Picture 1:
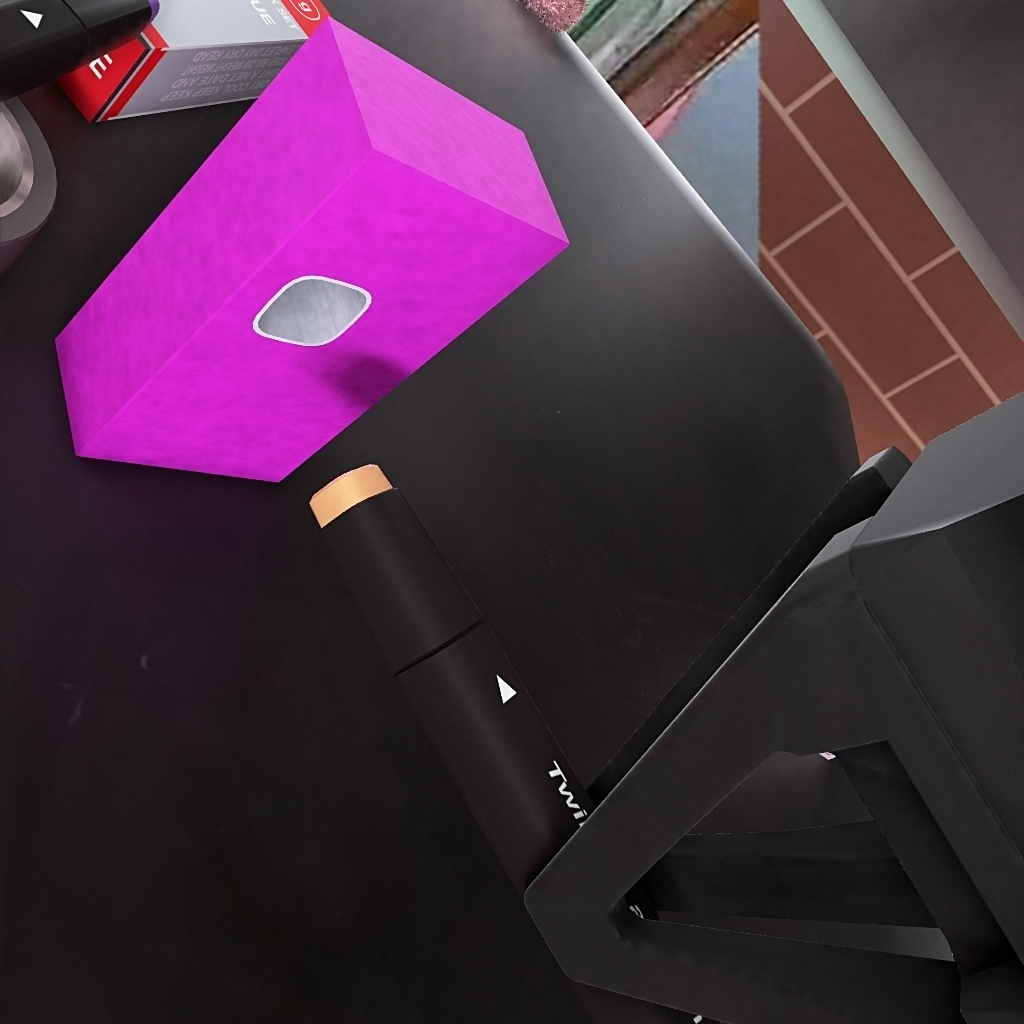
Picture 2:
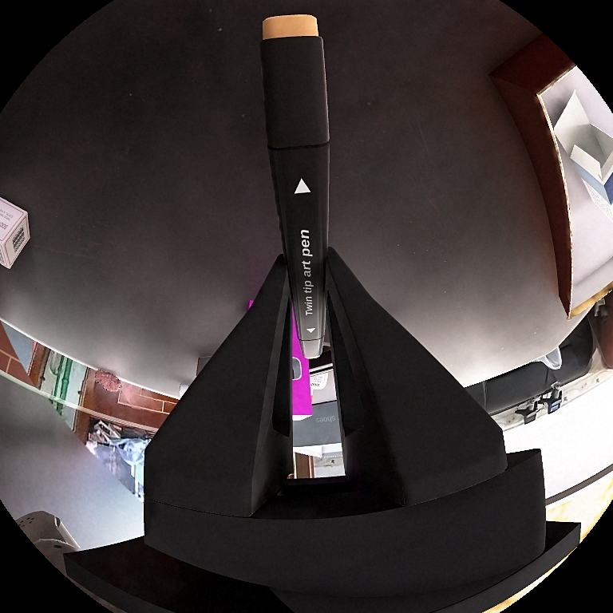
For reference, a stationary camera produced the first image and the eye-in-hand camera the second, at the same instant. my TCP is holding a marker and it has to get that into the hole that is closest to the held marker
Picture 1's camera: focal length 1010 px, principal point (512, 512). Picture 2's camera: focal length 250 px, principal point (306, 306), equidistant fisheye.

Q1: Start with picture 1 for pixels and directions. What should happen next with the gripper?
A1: Swing the marker's tail end 14° to the left and 16° nearer to the camera, pivoting on its leading end. Shift the marker 3.1 mm to the right and 3.2 mm further from the camera. Then guide it straight in.
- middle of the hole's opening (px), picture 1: (312, 312)
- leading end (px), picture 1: (341, 481)
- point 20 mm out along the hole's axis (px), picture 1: (341, 411)
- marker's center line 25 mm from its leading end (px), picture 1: (422, 618)
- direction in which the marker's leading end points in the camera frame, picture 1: [-0.51, -0.86, 0.04]
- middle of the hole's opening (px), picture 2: (289, 368)
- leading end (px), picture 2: (311, 351)
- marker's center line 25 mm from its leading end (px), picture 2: (310, 332)
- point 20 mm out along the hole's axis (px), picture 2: (297, 358)
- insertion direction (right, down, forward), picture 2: [-0.32, 0.53, 0.78]
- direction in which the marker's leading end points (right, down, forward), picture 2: [0.04, 0.55, 0.83]
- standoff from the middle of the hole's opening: 33.7 mm
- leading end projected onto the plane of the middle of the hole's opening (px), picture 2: (295, 368)
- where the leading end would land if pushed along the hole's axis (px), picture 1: (292, 306)
